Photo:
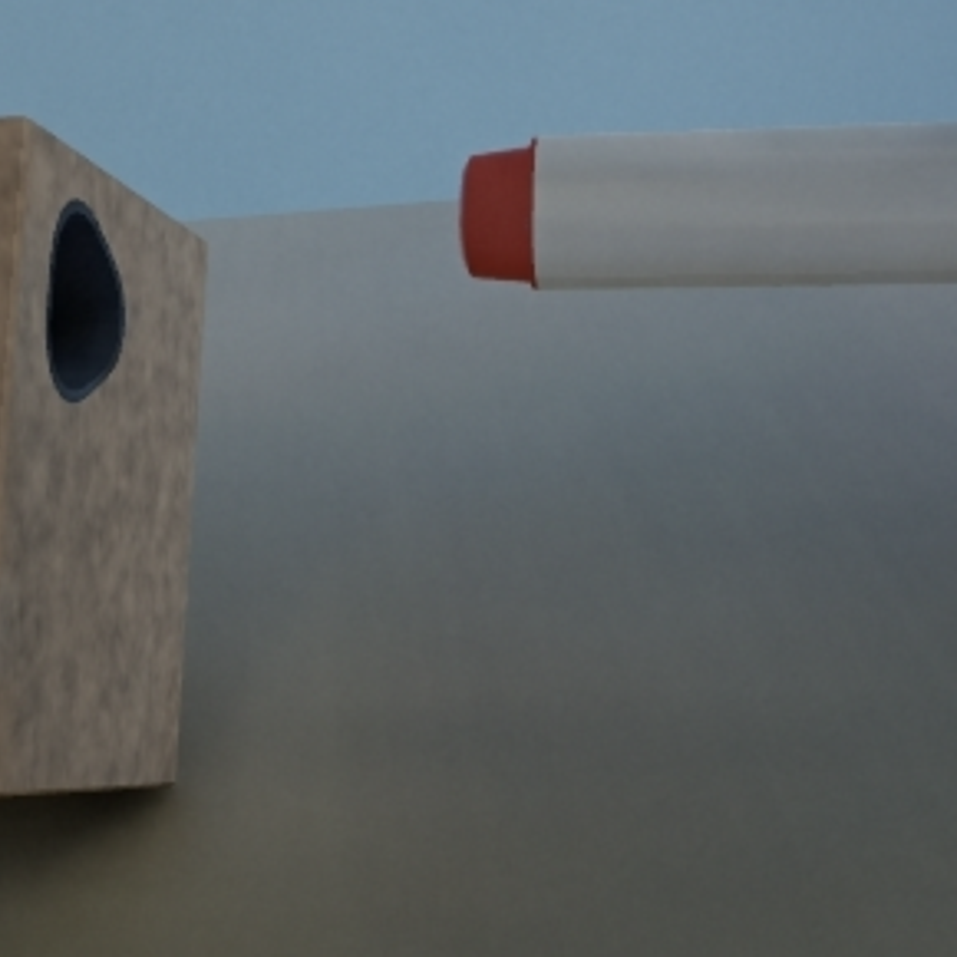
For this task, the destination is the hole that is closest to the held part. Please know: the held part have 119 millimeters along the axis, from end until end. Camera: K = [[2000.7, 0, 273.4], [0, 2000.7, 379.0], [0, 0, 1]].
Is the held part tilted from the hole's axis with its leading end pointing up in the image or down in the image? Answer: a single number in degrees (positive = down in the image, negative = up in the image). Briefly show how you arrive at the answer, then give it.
Leading end at (466, 219)
30 mm back along its center line: (852, 209)
If it were straight, that would be at (852, 210)
The difference has a component of 1.1 px up in the image
At about 13.06 px/mm, that's 1.1 / 13.06 = 0.1 mm
Its tail end leans asin(0.1 / 30) = 0° that way
So: 0

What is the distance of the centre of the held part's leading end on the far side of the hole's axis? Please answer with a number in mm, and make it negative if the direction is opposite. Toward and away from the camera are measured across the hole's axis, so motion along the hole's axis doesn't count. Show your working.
Leading end at (466, 219), hole at (84, 305)
Gap along the axis ≈ 32.2 mm
Pushed straight in, it lands at (99, 227)
Its miss has a component of 16.4 px farther from the camera
Scale that way ≈ 4.62 px/mm
Offset = 16.4 / 4.62 = 3.5 mm
So: +3.5

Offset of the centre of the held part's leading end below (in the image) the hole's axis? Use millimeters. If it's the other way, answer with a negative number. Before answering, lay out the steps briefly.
Leading end at (466, 219), hole at (84, 305)
Gap along the axis ≈ 32.2 mm
Pushed straight in, it lands at (99, 227)
Its miss has a component of 77.6 px up in the image
Scale that way ≈ 11.75 px/mm
Offset = 77.6 / 11.75 = 6.6 mm
So: -6.6
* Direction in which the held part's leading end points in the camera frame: [-0.97, 0.00, 0.26]
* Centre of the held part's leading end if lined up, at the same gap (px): (458, 301)
